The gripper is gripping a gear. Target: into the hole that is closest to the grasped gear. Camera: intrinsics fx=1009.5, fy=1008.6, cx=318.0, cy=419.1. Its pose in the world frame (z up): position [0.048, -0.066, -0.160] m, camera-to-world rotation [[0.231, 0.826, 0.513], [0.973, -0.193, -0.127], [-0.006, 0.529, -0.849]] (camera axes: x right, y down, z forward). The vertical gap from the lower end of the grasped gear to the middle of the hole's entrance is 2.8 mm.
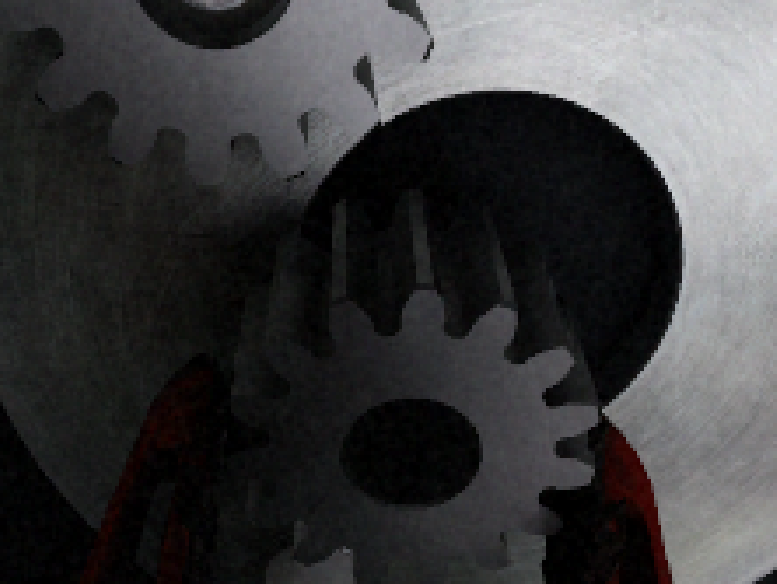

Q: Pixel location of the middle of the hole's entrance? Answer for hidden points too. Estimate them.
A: (483, 290)
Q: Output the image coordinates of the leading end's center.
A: (402, 338)
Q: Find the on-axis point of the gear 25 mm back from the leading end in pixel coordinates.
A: (411, 454)
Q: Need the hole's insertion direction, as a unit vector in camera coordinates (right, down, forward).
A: [0.01, -0.53, 0.85]
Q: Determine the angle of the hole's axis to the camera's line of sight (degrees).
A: 26°
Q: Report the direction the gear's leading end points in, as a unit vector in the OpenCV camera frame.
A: [0.03, -0.58, 0.81]
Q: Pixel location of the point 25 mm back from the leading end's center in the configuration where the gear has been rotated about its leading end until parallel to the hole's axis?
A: (416, 442)
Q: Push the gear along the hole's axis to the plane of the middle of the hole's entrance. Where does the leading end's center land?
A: (400, 329)
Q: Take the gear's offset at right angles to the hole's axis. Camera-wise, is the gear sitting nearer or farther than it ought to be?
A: farther
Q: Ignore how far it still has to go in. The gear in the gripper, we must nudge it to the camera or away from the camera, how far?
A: To the camera, 2.8 mm.
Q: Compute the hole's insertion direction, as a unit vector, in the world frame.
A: [0.00, 0.00, -1.00]
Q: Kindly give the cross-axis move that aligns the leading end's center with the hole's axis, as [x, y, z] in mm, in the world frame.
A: [-3.1, 11.7, 0.0]
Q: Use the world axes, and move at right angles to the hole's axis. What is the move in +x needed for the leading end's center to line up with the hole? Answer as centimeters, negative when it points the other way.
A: -0.31
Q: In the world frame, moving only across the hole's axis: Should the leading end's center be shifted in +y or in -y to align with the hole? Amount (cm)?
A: +y, 1.17 cm
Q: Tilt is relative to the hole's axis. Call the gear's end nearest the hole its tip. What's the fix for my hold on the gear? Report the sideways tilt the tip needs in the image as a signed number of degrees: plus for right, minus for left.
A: -2°
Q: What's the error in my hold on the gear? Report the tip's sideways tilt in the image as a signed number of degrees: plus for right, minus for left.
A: 2°
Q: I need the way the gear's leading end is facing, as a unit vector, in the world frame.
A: [-0.06, 0.04, -1.00]
